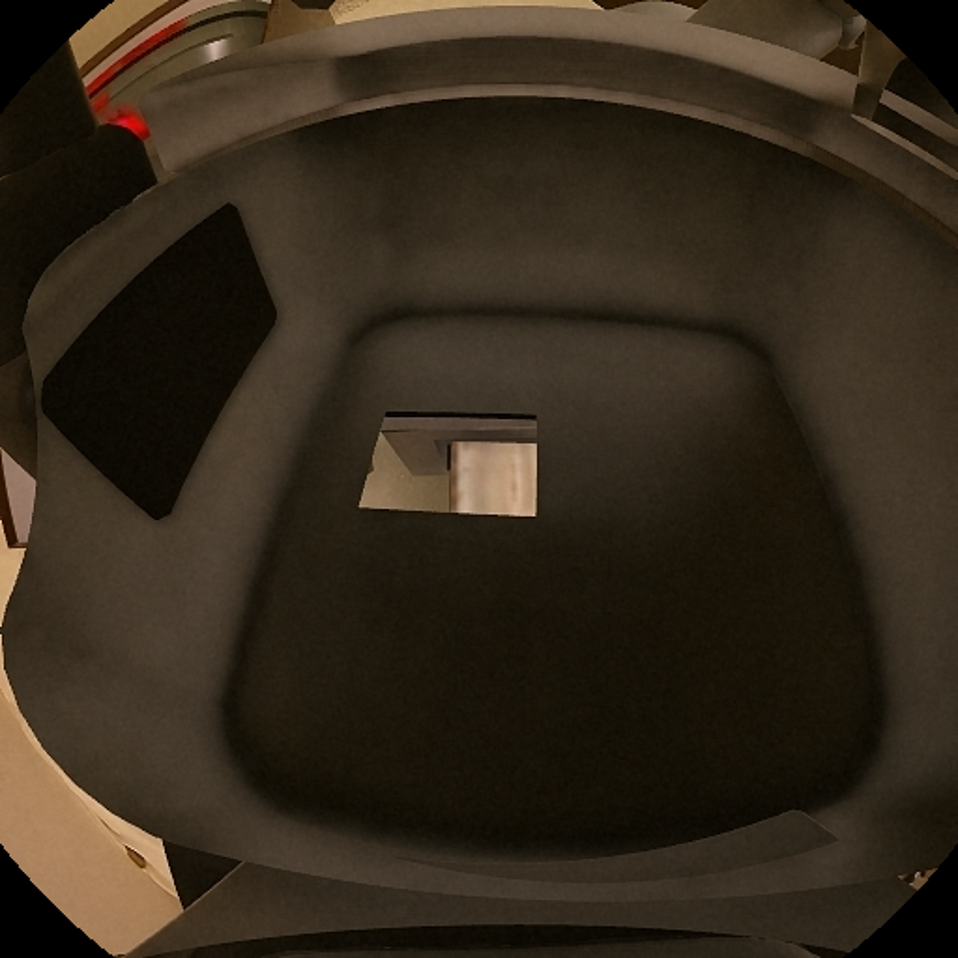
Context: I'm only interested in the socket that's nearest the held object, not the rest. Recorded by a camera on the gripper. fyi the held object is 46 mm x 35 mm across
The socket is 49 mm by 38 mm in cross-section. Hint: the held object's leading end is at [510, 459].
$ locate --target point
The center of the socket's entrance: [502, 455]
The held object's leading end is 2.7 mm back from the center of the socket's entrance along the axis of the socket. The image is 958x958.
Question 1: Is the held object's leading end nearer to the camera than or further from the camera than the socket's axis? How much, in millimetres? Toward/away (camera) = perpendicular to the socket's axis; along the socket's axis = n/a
Hard to tell from this view: probably between 11.0 mm nearer and 1.0 mm nearer. A closer look or another angle would help.
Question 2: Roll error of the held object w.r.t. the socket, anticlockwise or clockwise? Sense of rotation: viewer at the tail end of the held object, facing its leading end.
clockwise
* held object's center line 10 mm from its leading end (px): [511, 484]
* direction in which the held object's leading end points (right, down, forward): [-0.01, -0.96, 0.28]
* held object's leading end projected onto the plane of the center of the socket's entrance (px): [510, 452]
